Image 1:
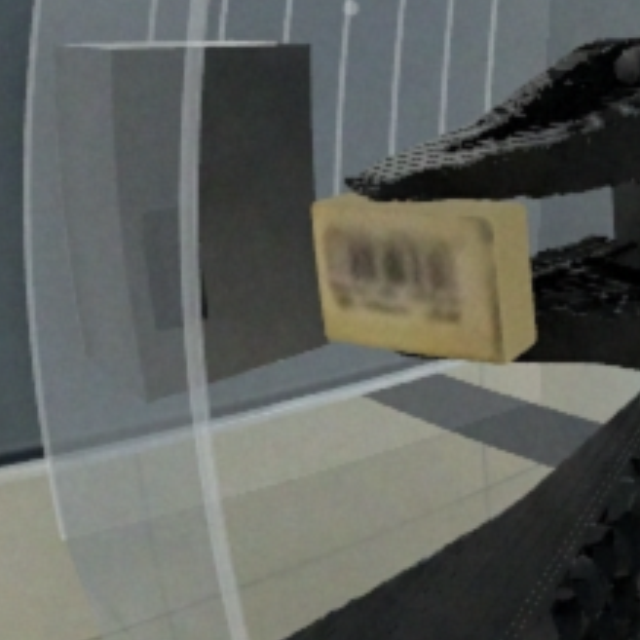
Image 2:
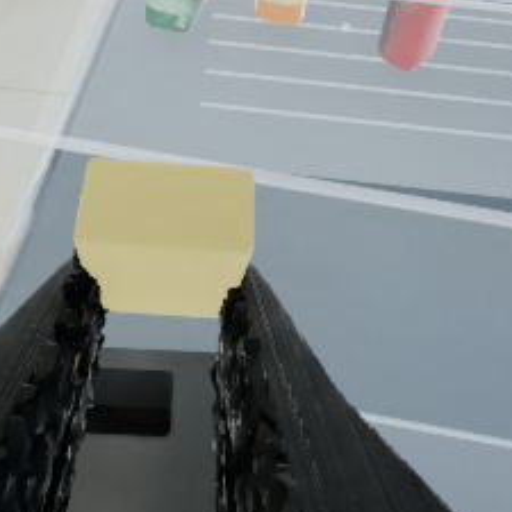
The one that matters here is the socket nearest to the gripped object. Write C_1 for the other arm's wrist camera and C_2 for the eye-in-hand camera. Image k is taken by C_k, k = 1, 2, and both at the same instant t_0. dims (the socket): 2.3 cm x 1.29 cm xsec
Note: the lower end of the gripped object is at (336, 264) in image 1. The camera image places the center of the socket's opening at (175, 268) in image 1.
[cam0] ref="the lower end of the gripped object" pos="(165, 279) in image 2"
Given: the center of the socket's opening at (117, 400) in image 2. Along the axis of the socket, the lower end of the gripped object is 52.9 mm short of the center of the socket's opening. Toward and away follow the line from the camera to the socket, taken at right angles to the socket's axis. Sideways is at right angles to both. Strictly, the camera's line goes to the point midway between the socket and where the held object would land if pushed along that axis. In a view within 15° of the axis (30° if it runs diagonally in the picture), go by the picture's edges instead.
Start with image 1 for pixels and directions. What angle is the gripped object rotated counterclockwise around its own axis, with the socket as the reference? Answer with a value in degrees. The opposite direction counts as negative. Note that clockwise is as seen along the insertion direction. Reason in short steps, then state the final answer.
Across its leading end, its midline runs from (329, 196) to (344, 331)
Matched to the socket, that would run from (329, 196) to (344, 331)
So it's rolled about 0°
Answer: 0

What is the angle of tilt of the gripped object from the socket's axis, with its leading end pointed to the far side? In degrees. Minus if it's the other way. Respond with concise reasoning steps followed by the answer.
Leading end at (336, 264)
30 mm back along its center line: (504, 282)
If it were straight, that would be at (471, 304)
The difference has a component of 32.6 px to the far side
At about 4.92 px/mm, that's 32.6 / 4.92 = 6.6 mm
Its rear end leans asin(6.6 / 30) = 13° that way, so its leading end points to the near side
Answer: -13

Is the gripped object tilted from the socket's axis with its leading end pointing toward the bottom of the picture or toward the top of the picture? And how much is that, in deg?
9° down
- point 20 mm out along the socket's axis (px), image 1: (223, 290)
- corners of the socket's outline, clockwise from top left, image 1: (140, 213), (196, 204), (209, 319), (156, 333)
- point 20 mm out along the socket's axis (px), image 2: (113, 354)
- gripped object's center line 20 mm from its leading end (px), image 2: (166, 236)
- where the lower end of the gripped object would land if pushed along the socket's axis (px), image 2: (164, 419)
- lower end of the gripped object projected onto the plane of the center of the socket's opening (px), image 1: (183, 212)

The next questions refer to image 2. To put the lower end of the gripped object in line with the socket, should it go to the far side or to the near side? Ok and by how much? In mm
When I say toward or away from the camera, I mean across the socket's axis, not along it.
5.0 mm to the far side

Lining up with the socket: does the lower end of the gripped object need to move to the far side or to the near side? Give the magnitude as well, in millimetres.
5.0 mm to the far side
